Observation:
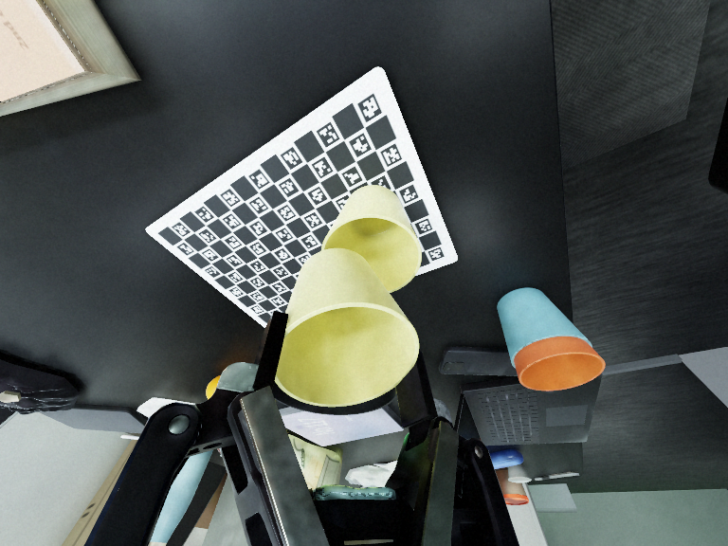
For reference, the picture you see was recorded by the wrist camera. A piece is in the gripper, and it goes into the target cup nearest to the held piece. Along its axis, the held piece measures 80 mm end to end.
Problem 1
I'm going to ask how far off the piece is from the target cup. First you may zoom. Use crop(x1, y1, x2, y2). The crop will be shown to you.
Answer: crop(210, 170, 490, 450)
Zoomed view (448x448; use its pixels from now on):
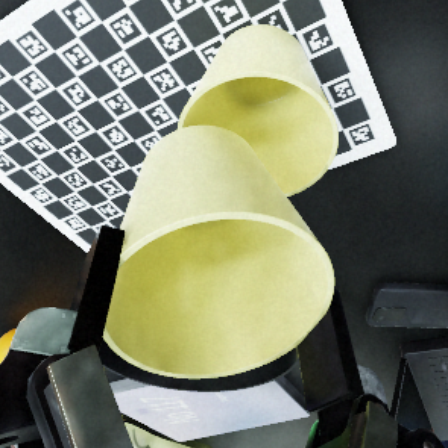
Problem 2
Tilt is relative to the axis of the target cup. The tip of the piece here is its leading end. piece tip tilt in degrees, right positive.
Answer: -12
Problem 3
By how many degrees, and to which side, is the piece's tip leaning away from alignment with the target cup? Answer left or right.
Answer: 12 degrees, left
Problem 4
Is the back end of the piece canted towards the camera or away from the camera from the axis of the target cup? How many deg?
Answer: Towards, 11°
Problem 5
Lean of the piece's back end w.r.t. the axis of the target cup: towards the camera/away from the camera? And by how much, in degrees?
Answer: Towards, 11°
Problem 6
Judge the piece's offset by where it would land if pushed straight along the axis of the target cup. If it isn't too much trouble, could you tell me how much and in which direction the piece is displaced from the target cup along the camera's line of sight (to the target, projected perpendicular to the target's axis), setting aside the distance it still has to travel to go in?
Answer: 17.4 mm away from the camera
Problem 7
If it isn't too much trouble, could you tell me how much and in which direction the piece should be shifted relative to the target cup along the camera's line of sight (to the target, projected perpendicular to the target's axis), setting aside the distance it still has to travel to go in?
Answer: 17.4 mm toward the camera
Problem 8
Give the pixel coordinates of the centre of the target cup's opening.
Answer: (256, 144)
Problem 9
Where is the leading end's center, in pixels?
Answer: (201, 176)
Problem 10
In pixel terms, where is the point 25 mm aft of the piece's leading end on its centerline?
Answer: (205, 206)
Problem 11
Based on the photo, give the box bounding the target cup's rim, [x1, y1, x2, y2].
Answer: [182, 77, 333, 198]
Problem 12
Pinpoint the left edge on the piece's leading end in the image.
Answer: (141, 175)
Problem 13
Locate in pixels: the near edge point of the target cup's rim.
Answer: (269, 77)
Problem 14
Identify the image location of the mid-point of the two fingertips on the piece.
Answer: (220, 250)
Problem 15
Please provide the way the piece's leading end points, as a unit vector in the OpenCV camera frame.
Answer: [-0.17, -0.51, 0.84]
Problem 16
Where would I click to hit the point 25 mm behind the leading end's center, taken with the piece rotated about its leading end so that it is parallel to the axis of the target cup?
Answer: (193, 213)
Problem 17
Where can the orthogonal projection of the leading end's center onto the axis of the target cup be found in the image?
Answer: (256, 156)
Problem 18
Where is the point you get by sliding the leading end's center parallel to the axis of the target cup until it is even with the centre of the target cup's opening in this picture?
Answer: (203, 164)
